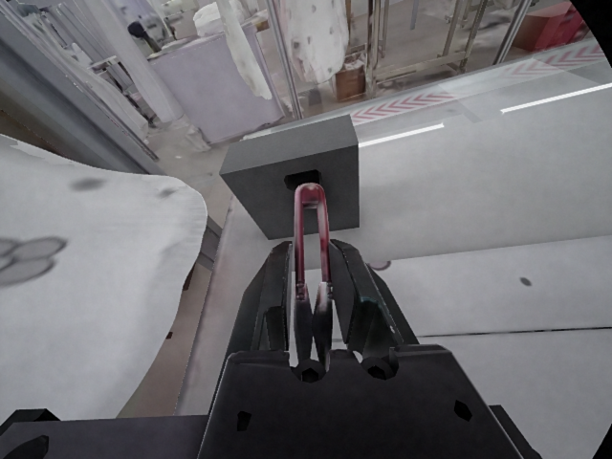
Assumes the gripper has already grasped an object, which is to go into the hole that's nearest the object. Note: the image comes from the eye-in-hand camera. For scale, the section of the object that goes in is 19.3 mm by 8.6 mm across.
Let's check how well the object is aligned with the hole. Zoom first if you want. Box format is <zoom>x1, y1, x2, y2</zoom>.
<zoom>210, 150, 370, 310</zoom>
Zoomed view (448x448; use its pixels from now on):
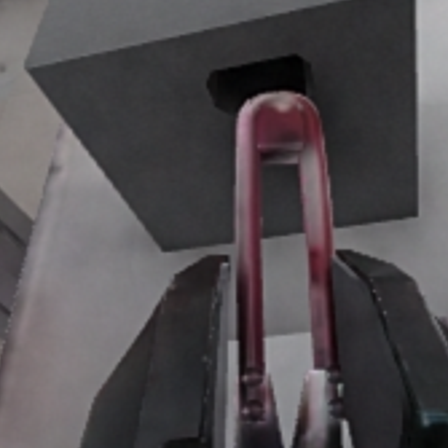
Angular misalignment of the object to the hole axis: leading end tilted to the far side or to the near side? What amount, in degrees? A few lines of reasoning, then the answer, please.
If it were straight, the object would be seen about 42° from end-on
It's seen about 53° from end-on
Its rear end leans 53 - 42 = 11° to the far side, so its leading end points to the near side
Final answer: Near side, 11 degrees
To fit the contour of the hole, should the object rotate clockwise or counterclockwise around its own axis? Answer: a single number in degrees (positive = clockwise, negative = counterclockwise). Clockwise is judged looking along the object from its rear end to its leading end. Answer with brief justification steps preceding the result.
Across its leading end, its midline runs from (254, 98) to (302, 97)
Matched to the hole, that would run from (254, 101) to (301, 94)
So it's rolled about 13° clockwise
Final answer: -13
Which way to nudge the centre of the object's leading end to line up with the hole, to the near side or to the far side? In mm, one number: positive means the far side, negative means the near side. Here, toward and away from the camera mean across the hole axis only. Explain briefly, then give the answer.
Leading end at (278, 97), hole at (260, 85)
Gap along the axis ≈ 1.3 mm
Pushed straight in, it lands at (278, 94)
Its miss has a component of 8.6 px to the far side
Scale that way ≈ 3.36 px/mm
Offset = 8.6 / 3.36 = 2.6 mm
Final answer: -2.6
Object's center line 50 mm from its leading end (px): (286, 307)
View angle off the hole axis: 40 degrees
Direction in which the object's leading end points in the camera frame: [-0.02, -0.91, 0.41]
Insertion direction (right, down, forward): [-0.01, -0.82, 0.58]
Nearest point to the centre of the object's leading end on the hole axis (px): (260, 89)
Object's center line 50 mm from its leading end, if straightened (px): (284, 288)
